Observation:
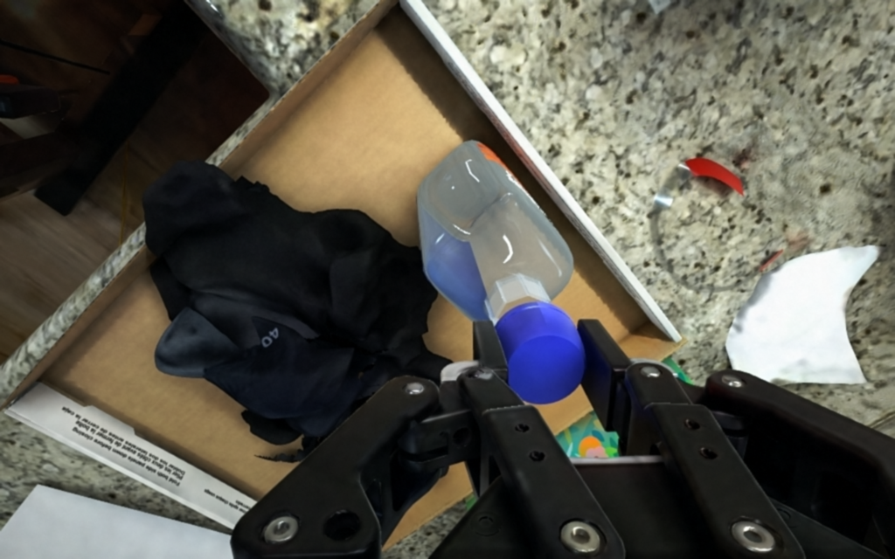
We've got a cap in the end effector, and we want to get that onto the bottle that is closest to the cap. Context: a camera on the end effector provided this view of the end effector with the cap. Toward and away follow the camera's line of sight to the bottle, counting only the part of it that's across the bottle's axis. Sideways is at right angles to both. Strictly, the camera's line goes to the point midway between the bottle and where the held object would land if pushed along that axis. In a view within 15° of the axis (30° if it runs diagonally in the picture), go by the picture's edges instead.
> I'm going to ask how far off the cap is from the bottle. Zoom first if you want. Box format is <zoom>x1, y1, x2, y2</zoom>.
<zoom>450, 280, 620, 450</zoom>
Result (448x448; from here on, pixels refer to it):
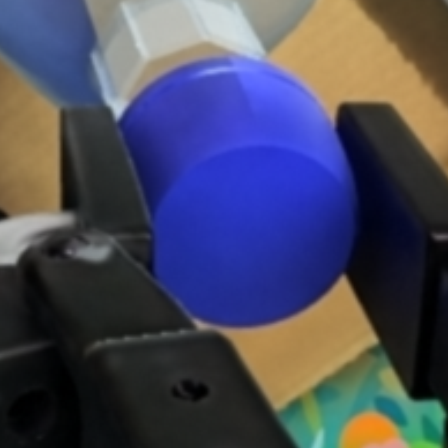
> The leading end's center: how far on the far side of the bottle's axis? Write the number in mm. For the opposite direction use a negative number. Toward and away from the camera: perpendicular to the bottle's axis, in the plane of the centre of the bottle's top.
0
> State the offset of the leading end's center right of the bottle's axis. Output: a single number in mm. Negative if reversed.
0
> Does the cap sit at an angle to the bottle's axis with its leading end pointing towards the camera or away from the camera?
away
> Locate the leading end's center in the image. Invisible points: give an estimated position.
(218, 160)
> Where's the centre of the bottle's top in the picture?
(196, 109)
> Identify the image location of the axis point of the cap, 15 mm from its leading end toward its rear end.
(241, 212)
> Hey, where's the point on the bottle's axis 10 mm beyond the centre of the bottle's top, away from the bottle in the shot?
(213, 146)
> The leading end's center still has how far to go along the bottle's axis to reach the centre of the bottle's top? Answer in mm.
14 mm
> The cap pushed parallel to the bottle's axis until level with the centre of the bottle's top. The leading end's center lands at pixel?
(194, 107)
